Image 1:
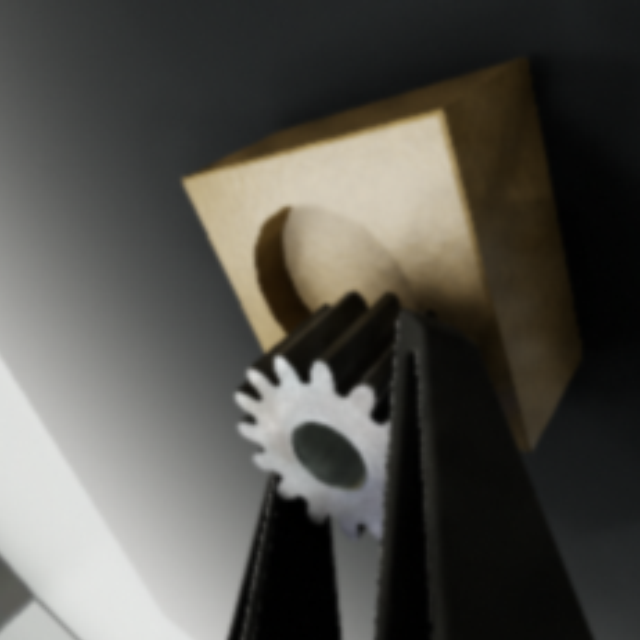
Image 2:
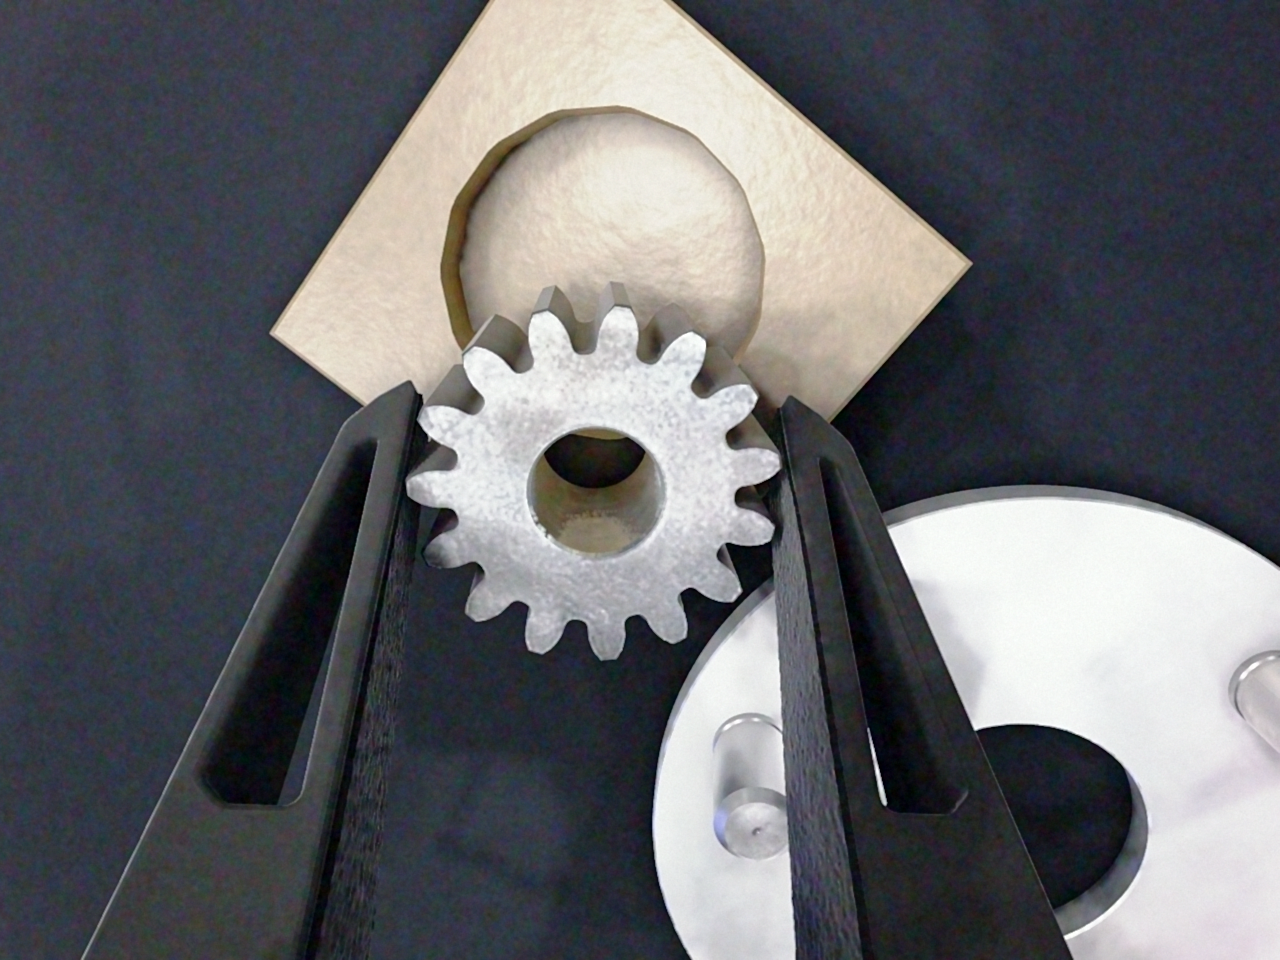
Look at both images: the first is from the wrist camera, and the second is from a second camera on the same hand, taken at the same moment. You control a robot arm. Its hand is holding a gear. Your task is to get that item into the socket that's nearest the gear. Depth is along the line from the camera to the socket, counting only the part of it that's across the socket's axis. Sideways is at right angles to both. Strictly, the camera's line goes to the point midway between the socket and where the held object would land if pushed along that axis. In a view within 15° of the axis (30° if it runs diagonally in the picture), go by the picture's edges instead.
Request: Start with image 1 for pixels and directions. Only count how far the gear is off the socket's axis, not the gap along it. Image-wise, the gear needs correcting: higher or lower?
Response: Higher

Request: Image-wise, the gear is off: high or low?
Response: Low

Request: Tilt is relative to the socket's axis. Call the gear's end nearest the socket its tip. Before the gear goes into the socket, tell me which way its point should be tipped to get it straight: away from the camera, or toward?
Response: Toward

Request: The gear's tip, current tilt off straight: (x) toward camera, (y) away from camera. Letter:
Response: y
